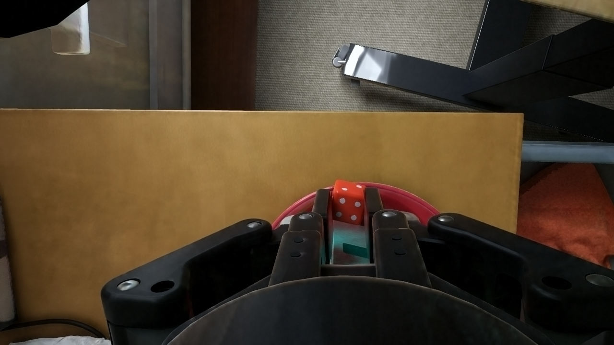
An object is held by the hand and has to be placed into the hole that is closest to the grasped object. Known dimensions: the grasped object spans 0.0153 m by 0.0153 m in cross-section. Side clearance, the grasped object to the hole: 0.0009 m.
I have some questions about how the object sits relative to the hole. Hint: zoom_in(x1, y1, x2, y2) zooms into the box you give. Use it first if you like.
zoom_in(260, 140, 420, 300)
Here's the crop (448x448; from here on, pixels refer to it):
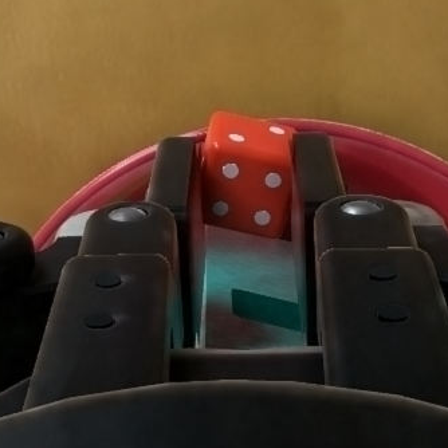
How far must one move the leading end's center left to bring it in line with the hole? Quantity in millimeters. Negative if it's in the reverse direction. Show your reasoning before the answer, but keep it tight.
Leading end at (235, 213), hole at (279, 312)
Gap along the axis ≈ 15.7 mm
Pushed straight in, it lands at (214, 300)
Its miss has a component of 66.2 px left
Scale that way ≈ 5.82 px/mm
Offset = 66.2 / 5.82 = 11.4 mm
Answer: -11.4
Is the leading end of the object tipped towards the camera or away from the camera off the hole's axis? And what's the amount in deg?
15 deg away
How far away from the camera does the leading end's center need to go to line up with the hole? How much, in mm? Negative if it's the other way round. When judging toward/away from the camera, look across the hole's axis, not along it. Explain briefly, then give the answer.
Leading end at (235, 213), hole at (279, 312)
Gap along the axis ≈ 15.7 mm
Pushed straight in, it lands at (214, 300)
Its miss has a component of 5.2 px towards the camera
Scale that way ≈ 1.58 px/mm
Offset = 5.2 / 1.58 = 3.3 mm
Answer: 3.3
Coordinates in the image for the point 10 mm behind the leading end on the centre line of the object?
(249, 161)
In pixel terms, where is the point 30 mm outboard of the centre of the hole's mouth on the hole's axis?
(320, 146)
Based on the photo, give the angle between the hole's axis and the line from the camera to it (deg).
74
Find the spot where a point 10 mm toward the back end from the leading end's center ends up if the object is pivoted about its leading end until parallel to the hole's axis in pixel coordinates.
(248, 157)
